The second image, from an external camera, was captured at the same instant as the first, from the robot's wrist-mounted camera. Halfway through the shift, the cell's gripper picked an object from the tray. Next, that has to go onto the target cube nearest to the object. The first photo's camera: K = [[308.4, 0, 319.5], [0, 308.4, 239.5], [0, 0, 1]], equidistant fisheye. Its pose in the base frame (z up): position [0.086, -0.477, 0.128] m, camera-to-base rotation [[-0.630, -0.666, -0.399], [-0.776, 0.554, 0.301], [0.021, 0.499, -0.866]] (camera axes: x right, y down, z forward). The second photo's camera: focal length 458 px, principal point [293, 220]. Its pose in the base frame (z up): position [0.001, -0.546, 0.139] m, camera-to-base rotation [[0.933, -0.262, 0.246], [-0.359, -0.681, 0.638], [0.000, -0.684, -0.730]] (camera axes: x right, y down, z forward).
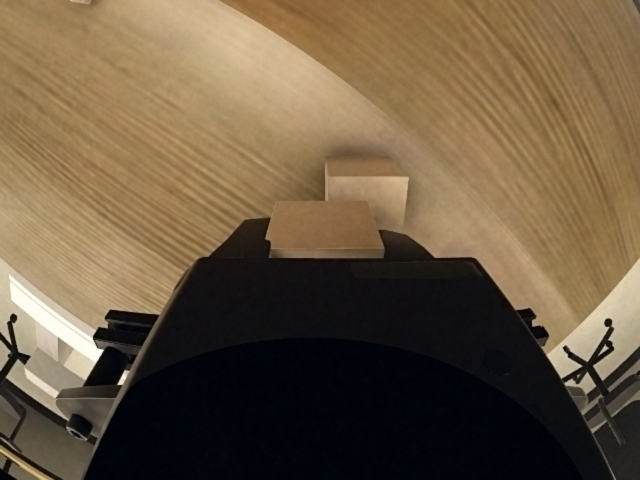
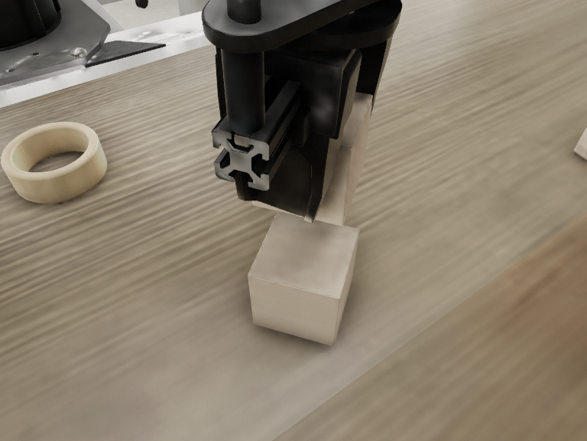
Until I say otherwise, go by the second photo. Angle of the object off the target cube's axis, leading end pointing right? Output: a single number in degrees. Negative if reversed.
0.0
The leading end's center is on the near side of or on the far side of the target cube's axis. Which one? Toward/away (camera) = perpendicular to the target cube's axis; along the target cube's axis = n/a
Far side
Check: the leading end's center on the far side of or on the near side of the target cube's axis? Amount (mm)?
Far side, 17.3 mm
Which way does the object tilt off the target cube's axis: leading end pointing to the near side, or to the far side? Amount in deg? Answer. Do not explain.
Near side, 0.5°
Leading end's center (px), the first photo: [321, 240]
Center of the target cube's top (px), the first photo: [367, 213]
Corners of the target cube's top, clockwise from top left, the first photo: [327, 176], [409, 176], [401, 247], [327, 248]
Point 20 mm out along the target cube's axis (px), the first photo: [377, 241]
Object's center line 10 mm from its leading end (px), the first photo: [321, 256]
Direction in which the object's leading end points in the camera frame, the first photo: [-0.01, -0.50, 0.86]
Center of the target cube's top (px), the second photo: [306, 250]
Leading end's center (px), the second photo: [310, 185]
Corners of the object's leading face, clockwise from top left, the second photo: [282, 151], [363, 167], [342, 227], [252, 205]
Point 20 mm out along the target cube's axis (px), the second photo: [307, 205]
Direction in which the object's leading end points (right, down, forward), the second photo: [0.00, 0.69, 0.72]
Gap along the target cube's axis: 11.5 mm
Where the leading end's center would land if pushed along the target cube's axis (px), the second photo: [309, 211]
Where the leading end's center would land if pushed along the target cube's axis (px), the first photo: [320, 224]
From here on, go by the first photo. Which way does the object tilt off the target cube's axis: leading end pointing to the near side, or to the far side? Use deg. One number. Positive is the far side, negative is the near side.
-0.1
